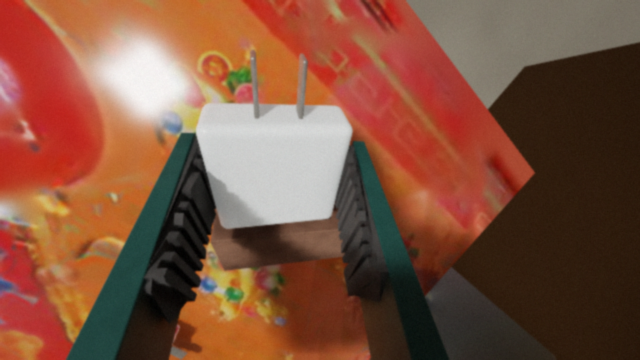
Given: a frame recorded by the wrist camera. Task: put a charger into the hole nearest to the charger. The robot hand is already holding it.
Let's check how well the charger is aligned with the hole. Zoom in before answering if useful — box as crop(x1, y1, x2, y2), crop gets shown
crop(140, 20, 430, 310)
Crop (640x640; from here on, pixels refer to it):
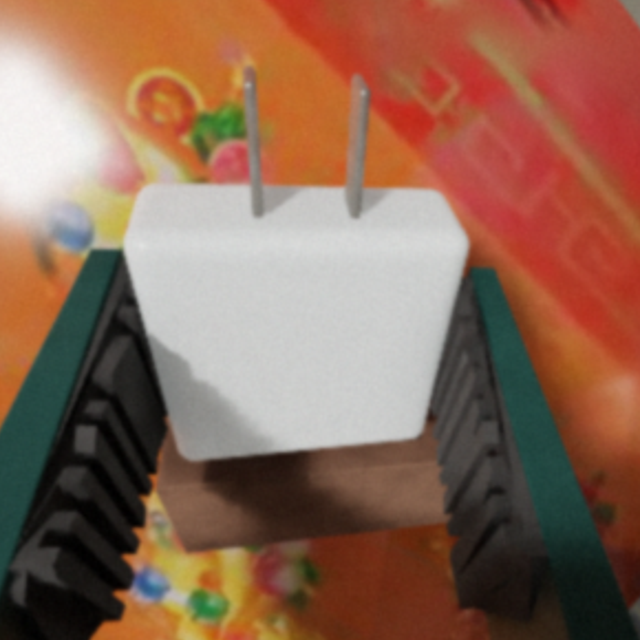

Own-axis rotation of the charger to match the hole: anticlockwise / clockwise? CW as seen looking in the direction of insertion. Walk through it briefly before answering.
Across its leading end, its midline runs from [186, 432] to [412, 412]
Matched to the hole, that would run from [186, 428] to [412, 415]
So it's rolled about 2° anticlockwise
=> clockwise

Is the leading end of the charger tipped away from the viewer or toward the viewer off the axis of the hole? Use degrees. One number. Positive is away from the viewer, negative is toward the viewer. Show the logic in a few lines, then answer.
If it were straight, the charger would be seen about 34° from end-on
It's seen about 39° from end-on
Its tail end leans 39 - 34 = 5° away from the viewer, so its leading end points toward the viewer
=> -5

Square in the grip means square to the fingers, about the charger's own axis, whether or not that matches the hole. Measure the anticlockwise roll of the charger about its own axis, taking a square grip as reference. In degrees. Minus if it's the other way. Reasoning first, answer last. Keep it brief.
Across its leading end, its midline runs from [186, 432] to [412, 412]
Square in the fingers, that would run from [187, 423] to [414, 420]
So it's rolled about 6° anticlockwise
=> 6

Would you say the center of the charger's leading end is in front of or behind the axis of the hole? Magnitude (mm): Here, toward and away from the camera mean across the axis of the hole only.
8.2 mm in front

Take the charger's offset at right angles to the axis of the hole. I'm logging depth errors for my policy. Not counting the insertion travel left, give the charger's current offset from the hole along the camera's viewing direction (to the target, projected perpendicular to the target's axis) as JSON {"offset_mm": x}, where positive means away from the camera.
{"offset_mm": -8.2}

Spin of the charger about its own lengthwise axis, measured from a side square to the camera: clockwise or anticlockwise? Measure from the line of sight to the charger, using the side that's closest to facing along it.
anticlockwise

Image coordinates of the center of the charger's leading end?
[304, 421]

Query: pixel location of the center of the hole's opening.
[319, 413]

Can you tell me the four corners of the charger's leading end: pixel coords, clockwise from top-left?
[188, 401], [403, 385], [421, 442], [182, 467]

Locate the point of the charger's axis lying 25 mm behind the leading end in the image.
[305, 323]

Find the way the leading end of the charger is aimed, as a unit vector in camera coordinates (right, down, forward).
[-0.12, 0.73, 0.67]

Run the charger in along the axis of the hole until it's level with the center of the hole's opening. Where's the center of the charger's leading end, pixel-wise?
[305, 446]

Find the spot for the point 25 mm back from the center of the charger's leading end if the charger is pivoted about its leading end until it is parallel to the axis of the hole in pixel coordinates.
[302, 332]

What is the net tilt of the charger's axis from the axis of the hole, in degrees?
5
